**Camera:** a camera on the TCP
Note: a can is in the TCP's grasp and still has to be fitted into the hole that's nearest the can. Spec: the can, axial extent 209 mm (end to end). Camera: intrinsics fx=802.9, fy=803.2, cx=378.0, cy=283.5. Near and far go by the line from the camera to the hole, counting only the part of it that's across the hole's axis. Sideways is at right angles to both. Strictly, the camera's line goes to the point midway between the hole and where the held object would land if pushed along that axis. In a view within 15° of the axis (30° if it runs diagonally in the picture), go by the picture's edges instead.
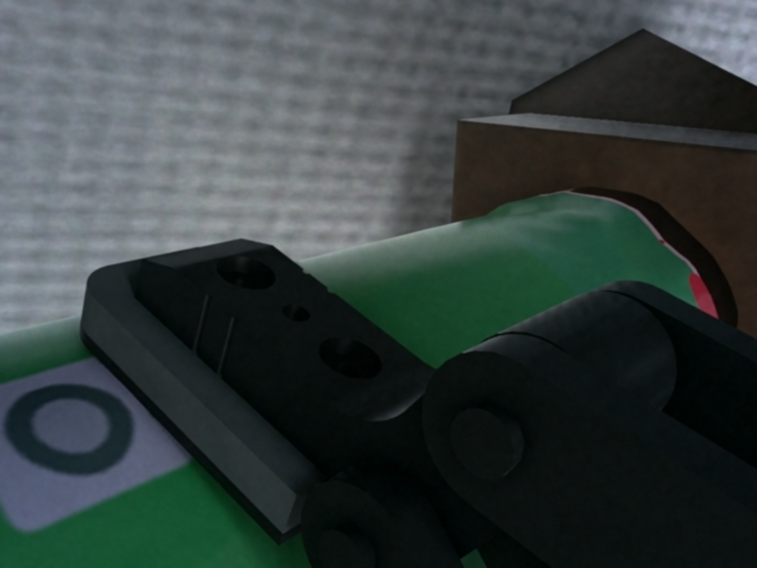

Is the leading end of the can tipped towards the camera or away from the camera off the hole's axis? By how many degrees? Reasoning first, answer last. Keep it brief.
If it were straight, the can would be seen about 29° from end-on
It's seen about 30° from end-on
Its rear end leans 30 - 29 = 1° away from the camera, so its leading end points towards the camera
=> Towards, 1°
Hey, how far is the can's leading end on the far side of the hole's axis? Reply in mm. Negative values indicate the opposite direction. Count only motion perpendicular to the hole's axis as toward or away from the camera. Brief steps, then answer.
Leading end at (574, 332), hole at (596, 319)
Gap along the axis ≈ 23.1 mm
Pushed straight in, it lands at (610, 311)
Its miss has a component of 15.9 px towards the camera
Scale that way ≈ 3.27 px/mm
Offset = 15.9 / 3.27 = 4.9 mm
=> -4.9
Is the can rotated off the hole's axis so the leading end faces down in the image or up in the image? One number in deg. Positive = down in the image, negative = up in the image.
1
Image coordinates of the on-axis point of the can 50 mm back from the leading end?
(465, 389)
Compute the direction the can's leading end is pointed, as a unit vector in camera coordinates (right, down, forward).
[0.63, -0.19, 0.75]
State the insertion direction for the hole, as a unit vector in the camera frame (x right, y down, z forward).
[0.62, -0.21, 0.76]
